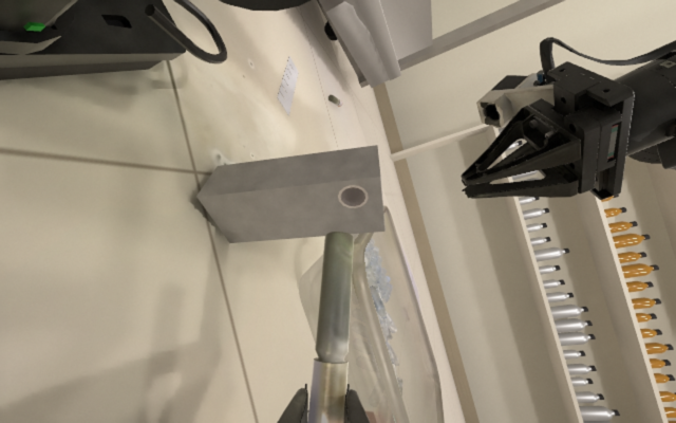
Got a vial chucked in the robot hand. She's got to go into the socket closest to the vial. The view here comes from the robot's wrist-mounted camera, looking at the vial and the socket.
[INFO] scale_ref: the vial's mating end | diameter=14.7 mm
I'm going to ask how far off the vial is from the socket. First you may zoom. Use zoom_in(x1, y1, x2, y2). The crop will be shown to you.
zoom_in(230, 150, 450, 370)
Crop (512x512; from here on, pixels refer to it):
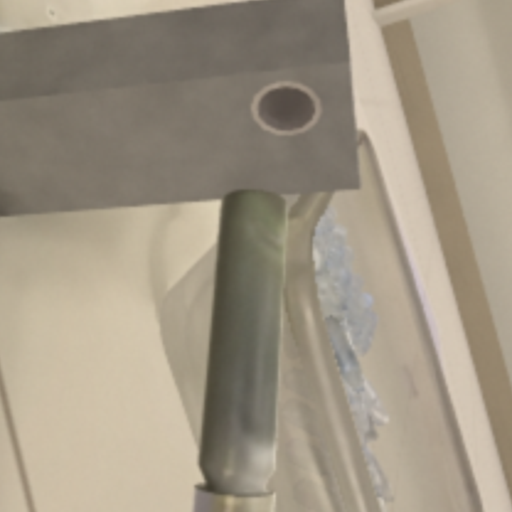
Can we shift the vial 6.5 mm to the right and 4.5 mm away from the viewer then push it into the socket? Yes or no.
No. Swing the vial's rear end 25° toward the viewer, pivoting on its leading end. Then make that move, and guide it straight in.
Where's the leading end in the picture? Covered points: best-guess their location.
(254, 198)
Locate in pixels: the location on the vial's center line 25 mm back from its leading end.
(246, 316)
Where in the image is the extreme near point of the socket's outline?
(287, 86)
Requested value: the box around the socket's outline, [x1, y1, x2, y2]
[257, 86, 314, 130]
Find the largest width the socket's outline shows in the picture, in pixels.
58
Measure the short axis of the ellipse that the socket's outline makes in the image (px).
43
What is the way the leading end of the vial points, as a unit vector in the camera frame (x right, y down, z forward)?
[0.07, -0.93, 0.36]
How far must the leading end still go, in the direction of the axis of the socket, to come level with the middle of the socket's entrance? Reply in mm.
35.5 mm
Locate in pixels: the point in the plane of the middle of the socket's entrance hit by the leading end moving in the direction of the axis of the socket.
(261, 95)
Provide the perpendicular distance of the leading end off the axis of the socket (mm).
8.0
